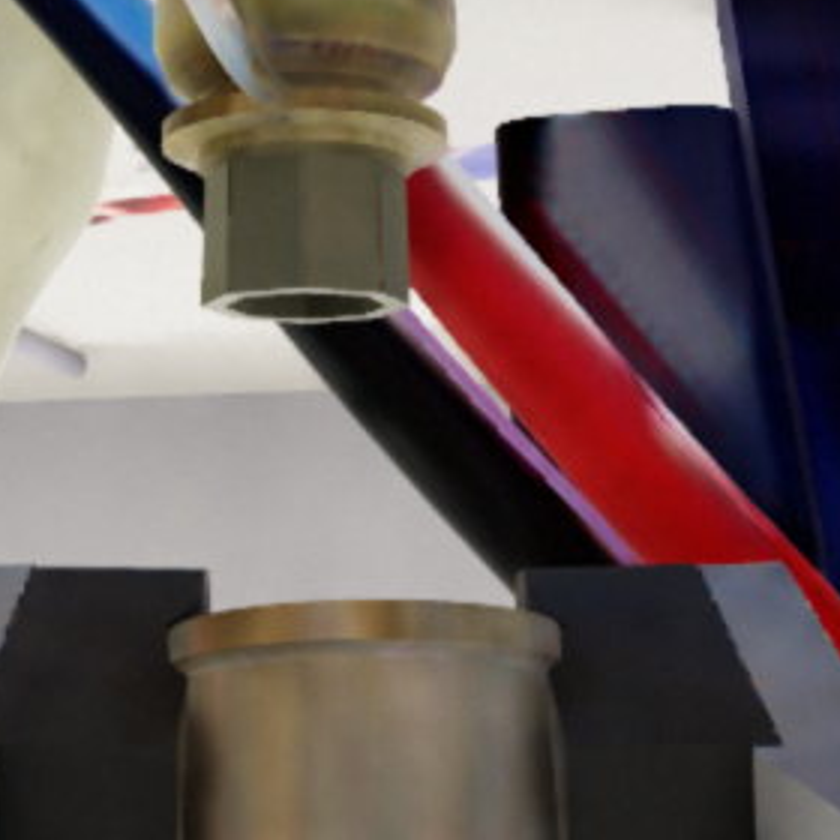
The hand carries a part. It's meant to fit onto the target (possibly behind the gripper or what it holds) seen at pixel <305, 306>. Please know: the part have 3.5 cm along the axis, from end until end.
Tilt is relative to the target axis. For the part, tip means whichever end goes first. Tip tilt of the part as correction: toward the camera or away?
As correction, the tip should be tilted 9° toward the camera.
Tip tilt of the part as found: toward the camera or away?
As found, the tip is tilted 9° away from the camera.
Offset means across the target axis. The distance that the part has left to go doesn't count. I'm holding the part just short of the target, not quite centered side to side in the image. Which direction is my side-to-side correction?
Leftward.
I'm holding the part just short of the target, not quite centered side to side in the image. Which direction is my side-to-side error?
Rightward.
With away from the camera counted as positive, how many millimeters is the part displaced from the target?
-14.3 mm
